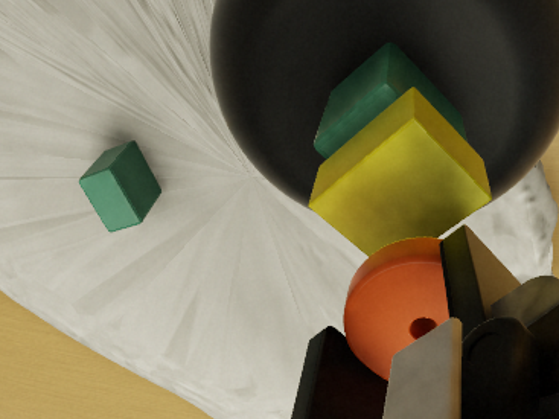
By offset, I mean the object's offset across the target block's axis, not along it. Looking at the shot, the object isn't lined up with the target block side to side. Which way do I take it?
Left
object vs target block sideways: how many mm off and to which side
5.7 mm, right
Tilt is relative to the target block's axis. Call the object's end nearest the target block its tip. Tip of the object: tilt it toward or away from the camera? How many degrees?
Toward, 10.5°
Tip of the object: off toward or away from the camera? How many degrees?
Away, 10.5°
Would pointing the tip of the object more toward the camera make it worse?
No
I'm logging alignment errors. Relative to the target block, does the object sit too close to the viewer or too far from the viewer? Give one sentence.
It sits too far from the viewer.
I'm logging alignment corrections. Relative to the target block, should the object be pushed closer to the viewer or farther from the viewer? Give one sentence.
It should be pushed closer to the viewer.
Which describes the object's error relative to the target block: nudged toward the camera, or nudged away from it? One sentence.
It's nudged away from the camera.
